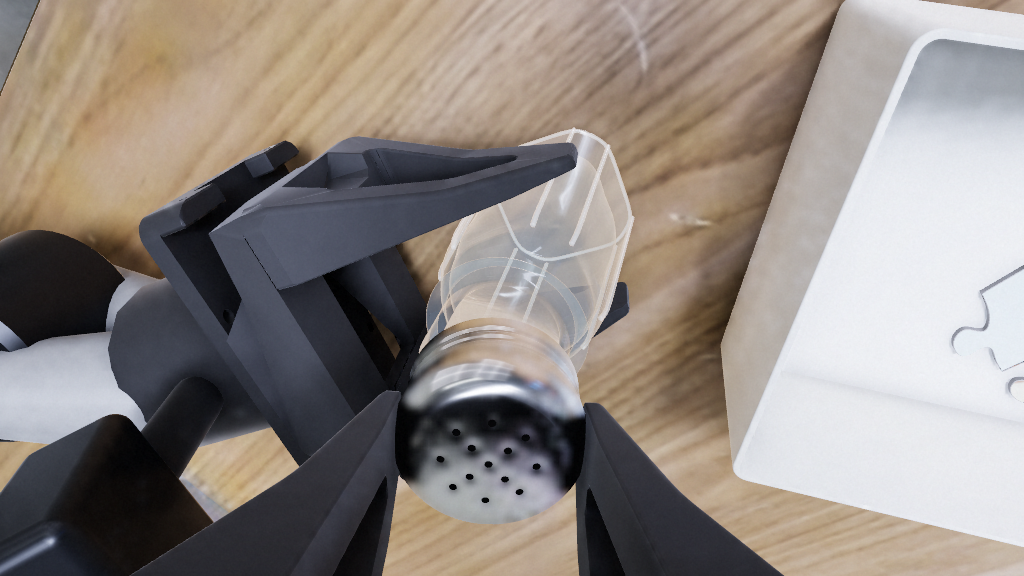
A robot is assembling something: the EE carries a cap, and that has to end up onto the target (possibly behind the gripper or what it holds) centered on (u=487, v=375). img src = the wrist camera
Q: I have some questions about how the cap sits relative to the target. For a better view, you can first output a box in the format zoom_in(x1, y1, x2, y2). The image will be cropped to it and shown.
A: zoom_in(370, 240, 670, 540)
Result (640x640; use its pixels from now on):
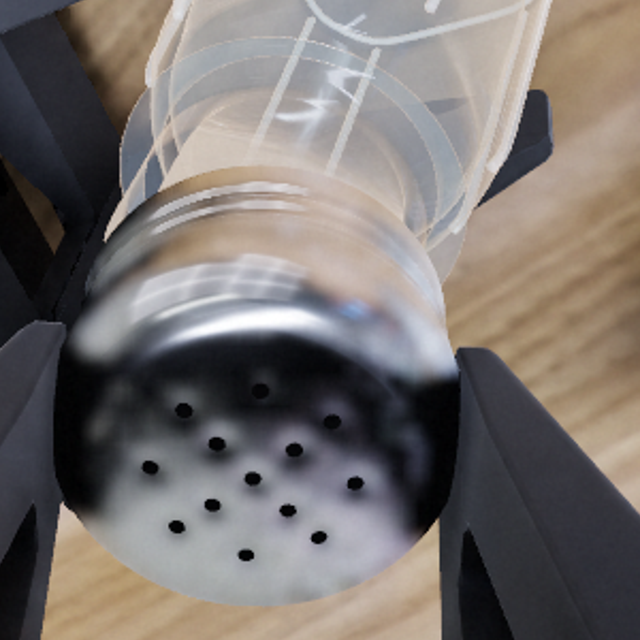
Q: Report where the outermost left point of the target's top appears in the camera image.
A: (104, 230)
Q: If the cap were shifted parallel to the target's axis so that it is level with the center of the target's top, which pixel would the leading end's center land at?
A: (276, 292)
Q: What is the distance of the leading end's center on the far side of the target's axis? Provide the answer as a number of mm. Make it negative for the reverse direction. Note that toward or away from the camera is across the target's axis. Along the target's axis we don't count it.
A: -0.9
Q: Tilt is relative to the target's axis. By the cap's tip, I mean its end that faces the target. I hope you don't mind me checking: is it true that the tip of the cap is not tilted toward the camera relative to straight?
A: Yes
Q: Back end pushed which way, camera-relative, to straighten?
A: Away from the camera.
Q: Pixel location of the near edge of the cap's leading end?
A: (320, 172)
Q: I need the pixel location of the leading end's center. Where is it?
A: (263, 326)
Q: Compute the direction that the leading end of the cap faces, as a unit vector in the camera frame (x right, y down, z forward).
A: [0.01, -0.41, 0.91]
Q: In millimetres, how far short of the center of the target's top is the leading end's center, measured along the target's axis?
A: 5.0 mm
